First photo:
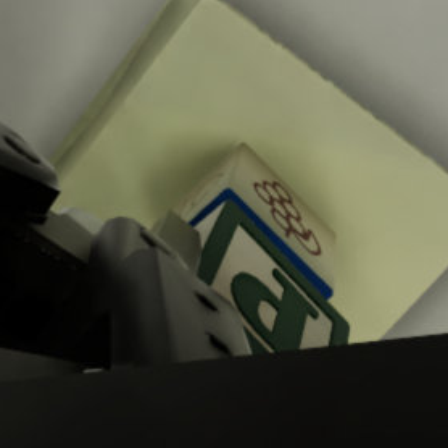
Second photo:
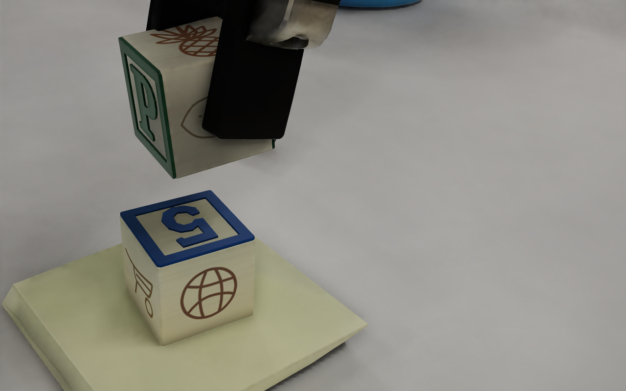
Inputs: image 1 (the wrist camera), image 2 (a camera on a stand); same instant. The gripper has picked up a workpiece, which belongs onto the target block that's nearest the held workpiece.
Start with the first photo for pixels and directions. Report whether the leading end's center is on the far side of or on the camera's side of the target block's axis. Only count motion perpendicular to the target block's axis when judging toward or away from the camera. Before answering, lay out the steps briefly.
The first photo: leading end at [227, 310], target block at [227, 288]
The second photo: leading end at [203, 142], target block at [186, 224]
Let g be the gap along the axis, d the offset away from the first photo's camera, and s the offset to the right in the first photo
s ≈ 1.0 mm
In the first photo it looks 3.5 mm out along the axis: 0.46 g + 0.89 d - 0.01 s = 3.5
In the second photo it looks 22.5 mm out along the axis: 0.83 g - 0.45 d - 0.32 s = 22.5
Solving: g = 23.1 mm, d = -8.0 mm
Answer: Camera's side

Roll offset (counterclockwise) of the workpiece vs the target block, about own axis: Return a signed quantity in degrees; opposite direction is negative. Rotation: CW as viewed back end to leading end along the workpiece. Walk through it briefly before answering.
Across its leading end, its midline runs from [167, 248] to [287, 372]
Matched to the target block, that would run from [166, 249] to [288, 371]
So it's rolled about 2° clockwise
Answer: -2

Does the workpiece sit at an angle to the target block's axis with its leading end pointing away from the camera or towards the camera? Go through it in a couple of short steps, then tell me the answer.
Leading end at [227, 310]
10 mm back along its center line: [215, 342]
If it were straight, that would be at [220, 340]
The difference has a component of 3.4 px away from the camera
At about 5.63 px/mm, that's 3.4 / 5.63 = 0.6 mm
Its back end leans asin(0.6 / 10) = 3° that way, so its leading end points towards the camera
Answer: Towards

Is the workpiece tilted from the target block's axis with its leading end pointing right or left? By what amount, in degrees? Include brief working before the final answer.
Leading end at [227, 310]
10 mm back along its center line: [215, 342]
If it were straight, that would be at [220, 340]
The difference has a component of 4.2 px left
At about 6.28 px/mm, that's 4.2 / 6.28 = 0.7 mm
Its back end leans asin(0.7 / 10) = 4° that way, so its leading end points right
Answer: 4 degrees right

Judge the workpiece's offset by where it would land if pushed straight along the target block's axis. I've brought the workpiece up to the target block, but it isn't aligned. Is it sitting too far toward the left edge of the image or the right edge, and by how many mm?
The right edge, 1.0 mm

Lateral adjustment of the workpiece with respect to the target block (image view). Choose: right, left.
Left
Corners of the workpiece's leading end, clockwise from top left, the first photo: [110, 296], [229, 196], [351, 325], [226, 416]
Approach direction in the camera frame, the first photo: [0.13, -0.23, 0.96]
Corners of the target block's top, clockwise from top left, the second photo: [117, 212], [210, 189], [256, 236], [157, 266]
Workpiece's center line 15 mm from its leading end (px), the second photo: [197, 93]
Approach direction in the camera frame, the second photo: [-0.06, 0.85, 0.52]
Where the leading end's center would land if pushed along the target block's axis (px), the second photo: [204, 212]
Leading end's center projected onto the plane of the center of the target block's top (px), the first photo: [242, 253]

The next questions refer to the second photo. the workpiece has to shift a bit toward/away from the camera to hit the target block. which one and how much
toward, 5.9 mm

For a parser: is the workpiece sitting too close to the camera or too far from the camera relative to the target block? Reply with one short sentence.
It is too far from the camera.
